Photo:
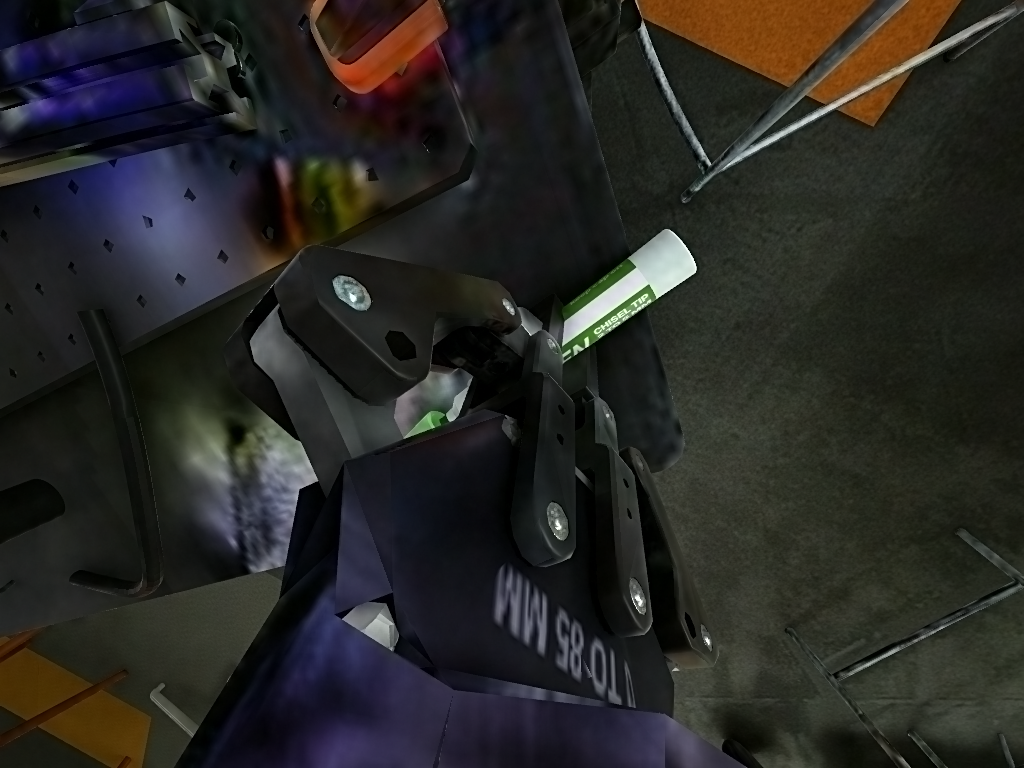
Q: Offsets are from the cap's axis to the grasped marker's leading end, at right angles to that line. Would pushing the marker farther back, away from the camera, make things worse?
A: No
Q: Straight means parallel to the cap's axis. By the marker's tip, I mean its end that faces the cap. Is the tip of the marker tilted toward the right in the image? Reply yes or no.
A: no
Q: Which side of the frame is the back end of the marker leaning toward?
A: Right
